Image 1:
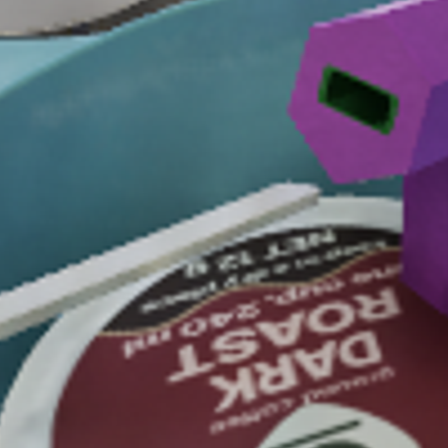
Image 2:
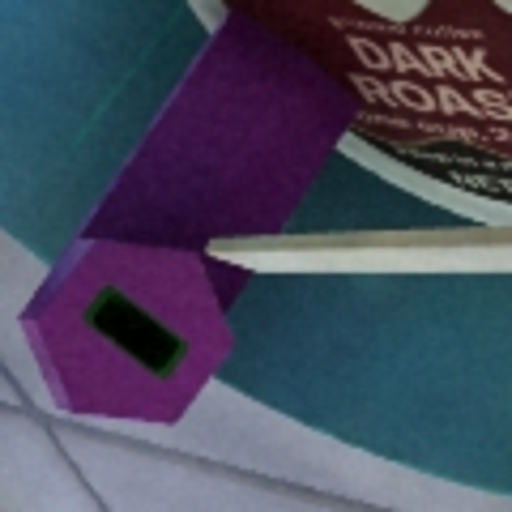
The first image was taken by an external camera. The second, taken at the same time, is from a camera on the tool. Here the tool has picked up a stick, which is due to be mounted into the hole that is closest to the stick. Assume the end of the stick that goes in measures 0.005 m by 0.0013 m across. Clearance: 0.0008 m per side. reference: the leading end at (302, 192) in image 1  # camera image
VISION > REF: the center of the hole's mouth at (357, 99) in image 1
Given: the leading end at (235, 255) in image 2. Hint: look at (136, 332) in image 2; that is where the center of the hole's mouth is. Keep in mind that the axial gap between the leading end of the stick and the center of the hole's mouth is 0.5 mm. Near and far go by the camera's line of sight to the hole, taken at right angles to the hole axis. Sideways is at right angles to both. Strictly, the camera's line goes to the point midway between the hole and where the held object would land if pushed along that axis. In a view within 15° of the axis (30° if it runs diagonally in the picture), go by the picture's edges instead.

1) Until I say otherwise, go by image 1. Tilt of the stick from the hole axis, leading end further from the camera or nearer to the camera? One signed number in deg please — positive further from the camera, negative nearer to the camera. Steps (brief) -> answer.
If it were straight, the stick would be seen about 42° from end-on
It's seen about 47° from end-on
Its rear end leans 47 - 42 = 5° further from the camera, so its leading end points nearer to the camera
Answer: -5
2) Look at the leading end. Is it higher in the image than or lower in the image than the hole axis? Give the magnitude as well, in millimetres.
Lower, 5.4 mm
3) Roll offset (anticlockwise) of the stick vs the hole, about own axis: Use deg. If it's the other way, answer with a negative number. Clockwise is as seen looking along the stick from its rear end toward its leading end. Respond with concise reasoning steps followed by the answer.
Across its leading end, its midline runs from (302, 184) to (302, 200)
Matched to the hole, that would run from (304, 185) to (301, 199)
So it's rolled about 19° anticlockwise
Answer: 19
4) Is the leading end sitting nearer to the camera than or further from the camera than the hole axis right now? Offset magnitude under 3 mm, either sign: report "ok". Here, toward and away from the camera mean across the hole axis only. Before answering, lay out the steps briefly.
Leading end at (302, 192), hole at (357, 99)
Gap along the axis ≈ 0.5 mm
Pushed straight in, it lands at (307, 190)
Its miss has a component of 74.9 px further from the camera
Scale that way ≈ 9.79 px/mm
Offset = 74.9 / 9.79 = 7.7 mm
Answer: Further
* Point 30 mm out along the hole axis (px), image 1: (62, 206)
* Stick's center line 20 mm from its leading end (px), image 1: (97, 275)
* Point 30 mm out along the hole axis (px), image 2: (184, 337)
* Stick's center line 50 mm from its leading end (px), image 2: (408, 253)
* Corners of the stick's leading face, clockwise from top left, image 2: (208, 237), (268, 257), (263, 273), (203, 253)
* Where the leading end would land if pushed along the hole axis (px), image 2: (234, 255)
